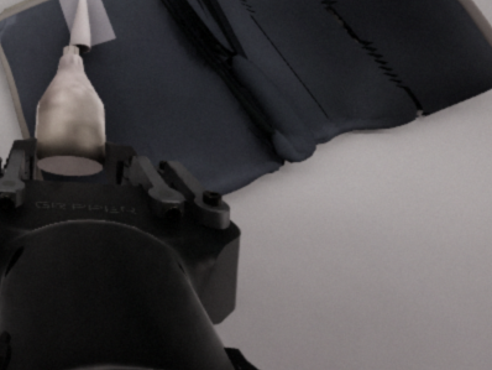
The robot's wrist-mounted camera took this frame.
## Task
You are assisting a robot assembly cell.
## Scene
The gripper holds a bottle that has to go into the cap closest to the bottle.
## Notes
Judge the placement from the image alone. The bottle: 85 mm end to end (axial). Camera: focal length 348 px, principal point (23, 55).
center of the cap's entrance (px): (79, 48)
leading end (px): (71, 49)
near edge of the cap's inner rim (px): (80, 44)
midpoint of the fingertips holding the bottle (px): (68, 140)
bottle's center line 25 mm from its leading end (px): (70, 79)
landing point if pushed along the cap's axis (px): (71, 46)
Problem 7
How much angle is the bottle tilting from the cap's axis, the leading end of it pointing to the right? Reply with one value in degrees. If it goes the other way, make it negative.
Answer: -3
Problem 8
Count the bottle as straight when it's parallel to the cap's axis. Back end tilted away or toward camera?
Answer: toward
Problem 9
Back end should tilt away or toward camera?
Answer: away
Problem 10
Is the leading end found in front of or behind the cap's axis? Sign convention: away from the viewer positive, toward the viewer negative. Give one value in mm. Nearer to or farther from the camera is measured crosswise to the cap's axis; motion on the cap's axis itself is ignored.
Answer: -2.4
